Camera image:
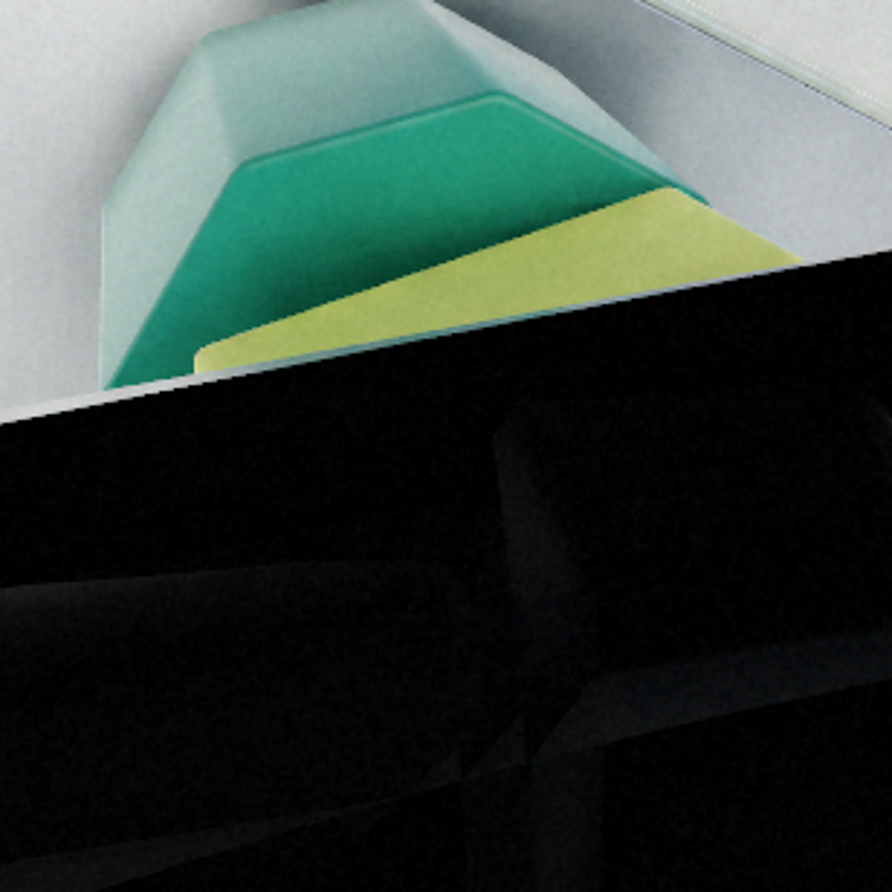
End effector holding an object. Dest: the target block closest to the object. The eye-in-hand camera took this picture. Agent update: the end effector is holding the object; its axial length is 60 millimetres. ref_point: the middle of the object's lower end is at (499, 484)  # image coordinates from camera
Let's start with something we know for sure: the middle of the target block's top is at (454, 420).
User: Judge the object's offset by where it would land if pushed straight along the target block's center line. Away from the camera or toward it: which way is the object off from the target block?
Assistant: away
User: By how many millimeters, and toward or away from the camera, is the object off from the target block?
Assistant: 3.8 mm away from the camera.
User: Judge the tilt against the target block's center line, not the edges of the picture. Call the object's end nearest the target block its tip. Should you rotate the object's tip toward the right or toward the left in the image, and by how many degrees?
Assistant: Toward the right, 7.8°
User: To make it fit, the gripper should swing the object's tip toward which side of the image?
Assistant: Right
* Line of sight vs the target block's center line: 26.0°
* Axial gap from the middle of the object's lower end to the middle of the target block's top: 2.6 mm
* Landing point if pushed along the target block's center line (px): (490, 465)
